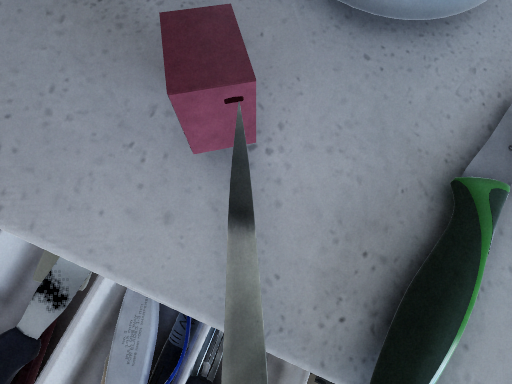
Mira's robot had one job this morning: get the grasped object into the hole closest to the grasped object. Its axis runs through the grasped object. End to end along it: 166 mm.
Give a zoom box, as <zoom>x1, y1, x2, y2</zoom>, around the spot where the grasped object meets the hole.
<zoom>170, 40, 370, 240</zoom>
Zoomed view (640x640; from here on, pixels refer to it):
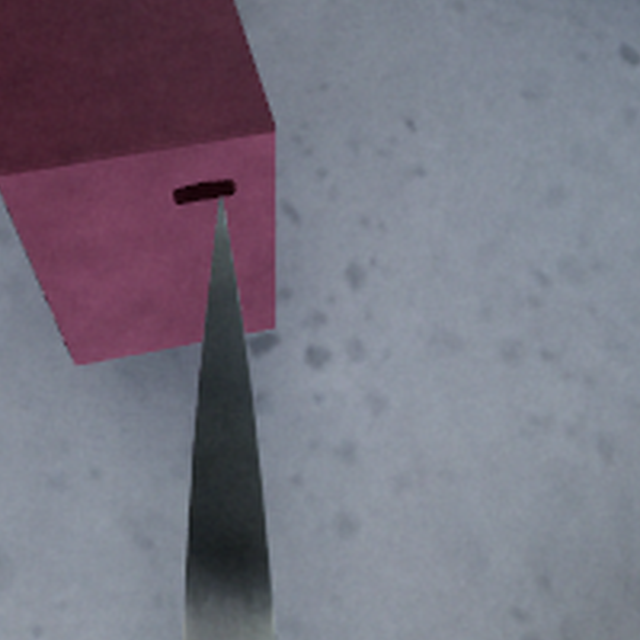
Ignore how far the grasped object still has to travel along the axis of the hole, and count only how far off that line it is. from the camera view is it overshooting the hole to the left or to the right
to the right
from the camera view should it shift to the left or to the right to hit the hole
to the left
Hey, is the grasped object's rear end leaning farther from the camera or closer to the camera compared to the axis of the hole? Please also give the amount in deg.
farther, 7°
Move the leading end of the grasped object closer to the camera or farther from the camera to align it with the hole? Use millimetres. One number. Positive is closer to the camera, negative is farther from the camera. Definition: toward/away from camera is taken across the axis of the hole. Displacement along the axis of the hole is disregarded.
-3.9
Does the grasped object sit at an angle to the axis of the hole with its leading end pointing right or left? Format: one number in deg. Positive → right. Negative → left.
12
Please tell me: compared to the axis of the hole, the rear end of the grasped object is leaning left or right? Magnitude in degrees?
left, 12°
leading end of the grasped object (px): (221,197)
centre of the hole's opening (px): (204,191)
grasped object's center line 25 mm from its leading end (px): (226,516)
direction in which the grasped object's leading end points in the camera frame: [-0.03, -0.96, 0.28]
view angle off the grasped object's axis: 52°
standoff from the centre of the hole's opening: 5.3 mm
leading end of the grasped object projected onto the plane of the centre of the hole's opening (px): (208,149)
